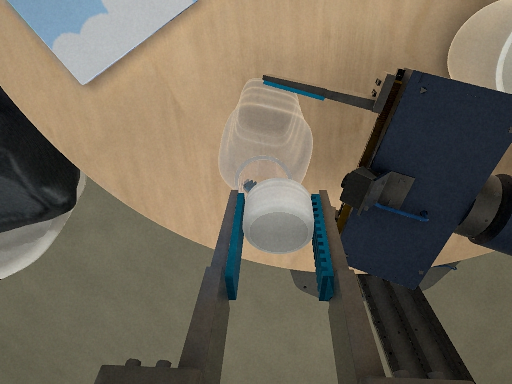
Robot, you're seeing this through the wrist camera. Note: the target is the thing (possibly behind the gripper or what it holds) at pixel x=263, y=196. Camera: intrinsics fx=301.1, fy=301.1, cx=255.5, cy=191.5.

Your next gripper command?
Tilt the held part's rear end 11 degrees towards the camera, pivoting on its leading end. Shift the held part 7.8 mm left and 1.0 mm away from the camera. Then push it straight on.
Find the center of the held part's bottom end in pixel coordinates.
[278, 201]
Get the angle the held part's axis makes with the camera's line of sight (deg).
41 degrees
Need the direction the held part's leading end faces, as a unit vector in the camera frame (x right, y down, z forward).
[0.05, -0.63, 0.77]
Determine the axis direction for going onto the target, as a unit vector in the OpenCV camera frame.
[0.04, -0.47, 0.88]
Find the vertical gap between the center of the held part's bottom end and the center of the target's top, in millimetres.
7.0 mm
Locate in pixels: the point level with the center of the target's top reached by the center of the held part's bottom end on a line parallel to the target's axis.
[278, 194]
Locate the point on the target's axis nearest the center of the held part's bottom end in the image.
[262, 203]
